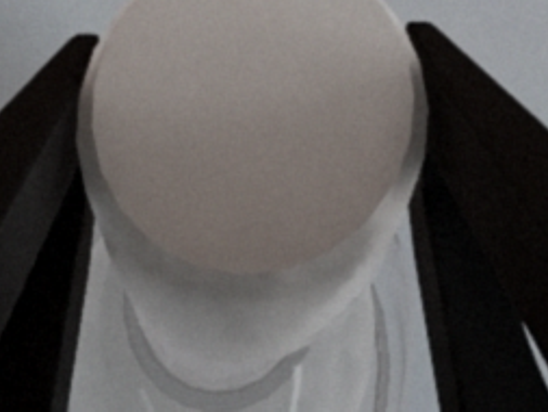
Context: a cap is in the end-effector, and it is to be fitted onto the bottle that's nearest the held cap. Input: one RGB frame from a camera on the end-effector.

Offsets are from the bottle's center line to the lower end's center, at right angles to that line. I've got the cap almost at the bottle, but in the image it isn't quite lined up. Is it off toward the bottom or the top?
bottom
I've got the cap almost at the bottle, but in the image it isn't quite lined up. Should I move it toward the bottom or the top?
top
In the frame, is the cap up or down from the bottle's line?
It's down from the line in the frame.
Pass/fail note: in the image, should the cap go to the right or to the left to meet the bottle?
To the left
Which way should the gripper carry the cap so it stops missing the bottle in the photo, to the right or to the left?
It should carry it to the left.
